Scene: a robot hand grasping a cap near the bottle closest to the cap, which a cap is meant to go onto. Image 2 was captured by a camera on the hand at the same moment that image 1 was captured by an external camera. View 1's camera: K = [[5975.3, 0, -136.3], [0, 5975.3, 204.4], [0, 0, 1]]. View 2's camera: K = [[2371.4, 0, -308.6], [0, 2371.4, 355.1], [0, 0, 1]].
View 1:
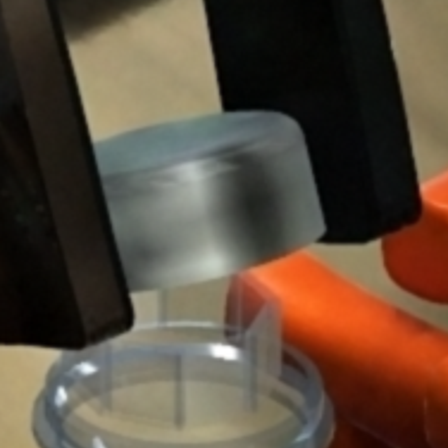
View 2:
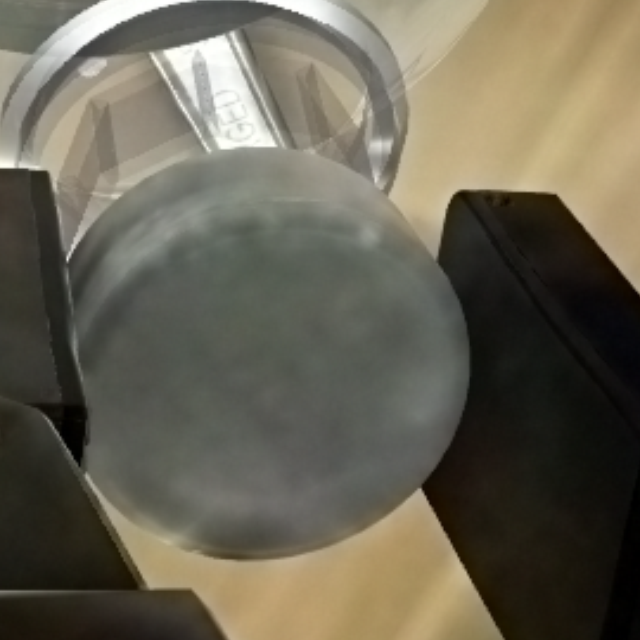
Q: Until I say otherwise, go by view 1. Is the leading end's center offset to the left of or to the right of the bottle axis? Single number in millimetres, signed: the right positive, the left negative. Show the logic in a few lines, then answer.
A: Leading end at [194, 255], bottle at [171, 304]
Gap along the axis ≈ 6.2 mm
Pushed straight on, it lands at [193, 311]
Its miss has a component of 21.7 px to the right
Scale that way ≈ 10.17 px/mm
Offset = 21.7 / 10.17 = 2.1 mm
Answer: 2.1
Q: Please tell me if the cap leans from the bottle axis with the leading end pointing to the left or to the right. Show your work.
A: Leading end at [194, 255]
10 mm back along its center line: [172, 157]
If it were straight, that would be at [194, 163]
The difference has a component of 22.5 px to the left
At about 10.28 px/mm, that's 22.5 / 10.28 = 2.2 mm
Its rear end leans asin(2.2 / 10) = 13° that way, so its leading end points to the right
Answer: right
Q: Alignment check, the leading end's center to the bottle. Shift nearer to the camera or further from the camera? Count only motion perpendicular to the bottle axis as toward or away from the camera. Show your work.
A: View 1: leading end at [194, 255], bottle at [171, 304]
View 2: leading end at [239, 325], bottle at [221, 237]
Let g be the gap along the axis, d the offset away from view 1's camera, and s the offset to the right in view 1
s ≈ 2.1 mm
In view 1 it looks 4.8 mm out along the axis: 0.89 g + 0.46 d = 4.8
In view 2 it looks 0.0 mm across the axis (right is positive): 0.81 d + 0.59 s = 0.0
Solving: g = 6.2 mm, d = -1.5 mm
Answer: further
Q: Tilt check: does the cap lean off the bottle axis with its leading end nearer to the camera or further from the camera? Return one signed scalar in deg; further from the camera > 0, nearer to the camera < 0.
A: -15
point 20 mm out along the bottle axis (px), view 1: [173, 121]
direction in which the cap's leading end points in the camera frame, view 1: [0.22, 0.96, 0.17]
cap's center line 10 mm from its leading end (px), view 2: [264, 394]
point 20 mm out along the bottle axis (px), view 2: [262, 453]
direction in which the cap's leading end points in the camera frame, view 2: [0.04, -0.46, 0.89]
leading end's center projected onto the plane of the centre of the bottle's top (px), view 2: [227, 262]
